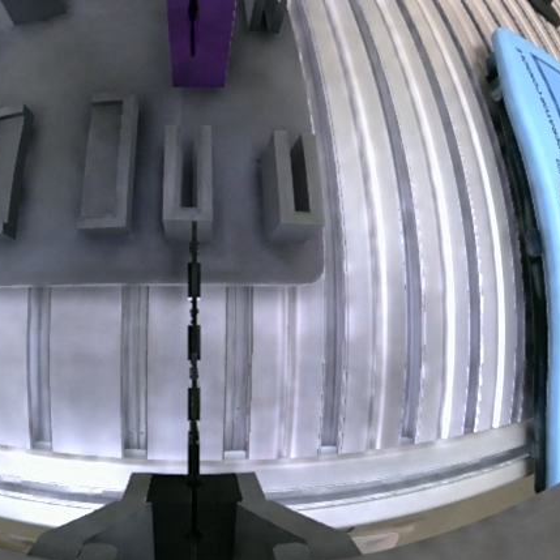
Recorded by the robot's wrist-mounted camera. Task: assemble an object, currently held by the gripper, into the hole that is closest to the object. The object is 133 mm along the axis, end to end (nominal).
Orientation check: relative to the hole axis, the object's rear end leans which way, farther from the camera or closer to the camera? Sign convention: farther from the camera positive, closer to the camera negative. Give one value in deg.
+1.8

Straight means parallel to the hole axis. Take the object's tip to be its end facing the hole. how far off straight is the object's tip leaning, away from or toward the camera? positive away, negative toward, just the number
-1.8°

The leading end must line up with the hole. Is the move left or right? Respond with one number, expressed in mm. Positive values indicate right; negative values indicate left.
0

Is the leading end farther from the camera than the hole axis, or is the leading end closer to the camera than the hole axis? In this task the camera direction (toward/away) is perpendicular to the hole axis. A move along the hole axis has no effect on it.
closer

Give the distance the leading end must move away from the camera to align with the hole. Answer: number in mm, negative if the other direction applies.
+3
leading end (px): (193, 235)
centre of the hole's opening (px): (192, 29)
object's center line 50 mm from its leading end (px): (195, 428)
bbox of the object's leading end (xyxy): [191, 220, 197, 246]
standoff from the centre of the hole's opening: 79 mm
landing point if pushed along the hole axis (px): (192, 24)
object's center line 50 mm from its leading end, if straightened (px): (194, 430)
